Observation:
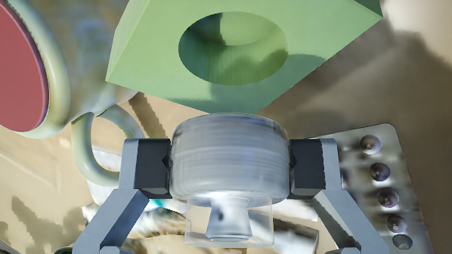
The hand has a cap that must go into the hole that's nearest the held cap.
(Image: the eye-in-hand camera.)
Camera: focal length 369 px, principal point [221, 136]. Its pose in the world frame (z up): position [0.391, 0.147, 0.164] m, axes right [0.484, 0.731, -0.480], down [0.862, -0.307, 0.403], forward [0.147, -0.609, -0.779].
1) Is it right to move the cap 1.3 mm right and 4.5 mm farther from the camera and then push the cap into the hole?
Not yet. That move goes the wrong way. Swing the cap's tail end 7 degrees closer to the camera, pivoting on its leading end. Move the cap 1.3 mm right and 4.5 mm closer to the camera. Then slide it straight in.
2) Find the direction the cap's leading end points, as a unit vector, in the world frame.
[-0.75, 0.09, -0.65]
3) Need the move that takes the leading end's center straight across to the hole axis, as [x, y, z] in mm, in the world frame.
[-1.8, 4.0, 1.7]
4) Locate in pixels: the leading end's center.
[229, 134]
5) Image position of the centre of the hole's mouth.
[233, 53]
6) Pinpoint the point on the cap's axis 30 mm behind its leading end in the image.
[229, 221]
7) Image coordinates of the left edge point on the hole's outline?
[178, 53]
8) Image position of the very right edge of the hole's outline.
[288, 53]
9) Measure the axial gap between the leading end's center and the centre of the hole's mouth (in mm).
32.6 mm
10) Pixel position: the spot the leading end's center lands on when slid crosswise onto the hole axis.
[233, 128]
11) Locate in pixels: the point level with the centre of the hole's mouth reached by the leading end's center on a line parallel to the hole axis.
[230, 61]
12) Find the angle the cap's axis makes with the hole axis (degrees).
7 degrees
